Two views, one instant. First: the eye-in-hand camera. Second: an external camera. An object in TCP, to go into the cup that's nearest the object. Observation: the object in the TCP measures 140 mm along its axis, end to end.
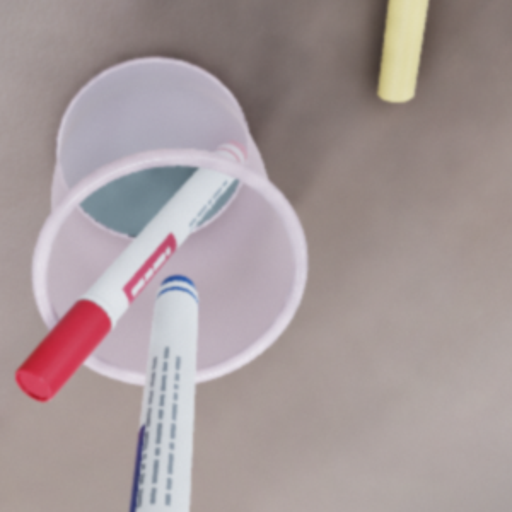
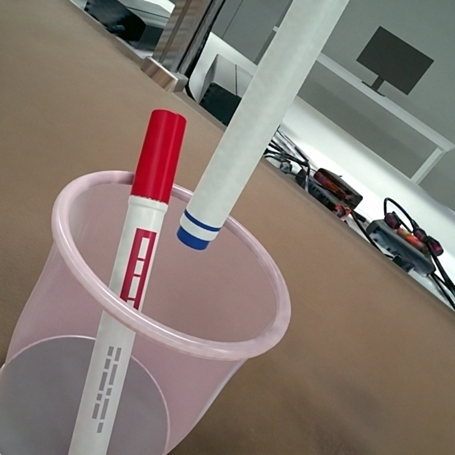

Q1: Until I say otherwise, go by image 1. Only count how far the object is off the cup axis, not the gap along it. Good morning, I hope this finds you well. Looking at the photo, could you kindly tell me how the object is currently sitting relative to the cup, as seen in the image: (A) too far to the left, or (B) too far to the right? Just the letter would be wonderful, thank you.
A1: B
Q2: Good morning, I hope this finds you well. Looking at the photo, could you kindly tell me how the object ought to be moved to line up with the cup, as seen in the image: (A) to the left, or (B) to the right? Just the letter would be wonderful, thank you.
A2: A
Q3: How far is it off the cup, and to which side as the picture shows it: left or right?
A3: 1.4 mm to the right
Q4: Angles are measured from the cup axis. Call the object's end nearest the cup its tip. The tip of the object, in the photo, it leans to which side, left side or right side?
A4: right
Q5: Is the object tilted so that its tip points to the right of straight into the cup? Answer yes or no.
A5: yes
